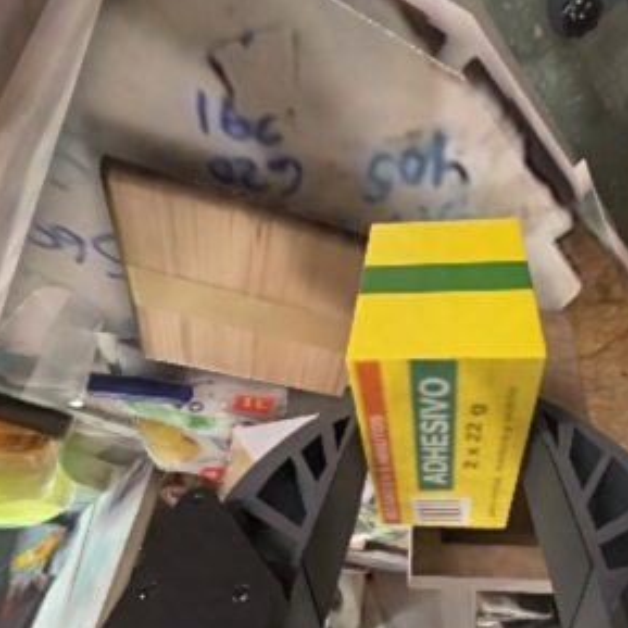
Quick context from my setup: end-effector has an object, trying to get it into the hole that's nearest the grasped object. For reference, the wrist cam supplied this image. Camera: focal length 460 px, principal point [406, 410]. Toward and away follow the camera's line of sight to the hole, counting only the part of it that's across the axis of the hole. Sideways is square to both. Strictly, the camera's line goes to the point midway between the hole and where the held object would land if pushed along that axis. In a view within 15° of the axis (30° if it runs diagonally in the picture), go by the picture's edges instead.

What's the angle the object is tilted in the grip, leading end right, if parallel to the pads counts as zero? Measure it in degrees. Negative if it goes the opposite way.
1

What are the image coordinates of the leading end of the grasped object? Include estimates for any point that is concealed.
[442, 458]

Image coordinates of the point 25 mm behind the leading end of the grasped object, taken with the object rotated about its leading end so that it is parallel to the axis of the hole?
[450, 425]

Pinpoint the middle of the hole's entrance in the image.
[493, 473]

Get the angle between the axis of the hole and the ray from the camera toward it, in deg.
26

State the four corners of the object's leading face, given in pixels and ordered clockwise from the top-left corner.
[392, 401], [493, 401], [505, 528], [381, 526]

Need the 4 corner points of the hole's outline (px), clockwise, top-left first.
[439, 410], [538, 414], [557, 548], [440, 543]

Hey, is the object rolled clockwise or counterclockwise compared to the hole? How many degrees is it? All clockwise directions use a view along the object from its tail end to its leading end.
1° clockwise

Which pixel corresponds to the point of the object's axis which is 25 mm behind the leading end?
[441, 415]

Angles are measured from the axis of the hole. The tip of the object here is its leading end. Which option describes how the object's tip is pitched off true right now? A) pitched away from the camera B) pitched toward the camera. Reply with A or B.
B

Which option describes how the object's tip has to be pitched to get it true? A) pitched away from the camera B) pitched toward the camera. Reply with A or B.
A

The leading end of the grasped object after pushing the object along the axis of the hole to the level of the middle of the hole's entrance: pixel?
[438, 475]

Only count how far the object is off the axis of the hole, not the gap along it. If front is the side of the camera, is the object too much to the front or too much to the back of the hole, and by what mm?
Too much to the front, 9.8 mm.

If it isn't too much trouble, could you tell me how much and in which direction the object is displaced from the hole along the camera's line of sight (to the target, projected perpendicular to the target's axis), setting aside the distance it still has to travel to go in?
9.8 mm toward the camera

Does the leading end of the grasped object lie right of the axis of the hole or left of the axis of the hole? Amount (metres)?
0.0204 m left

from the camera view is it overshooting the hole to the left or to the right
to the left

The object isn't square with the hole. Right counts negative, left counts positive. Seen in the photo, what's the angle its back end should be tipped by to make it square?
-9°

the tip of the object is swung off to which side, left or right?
right
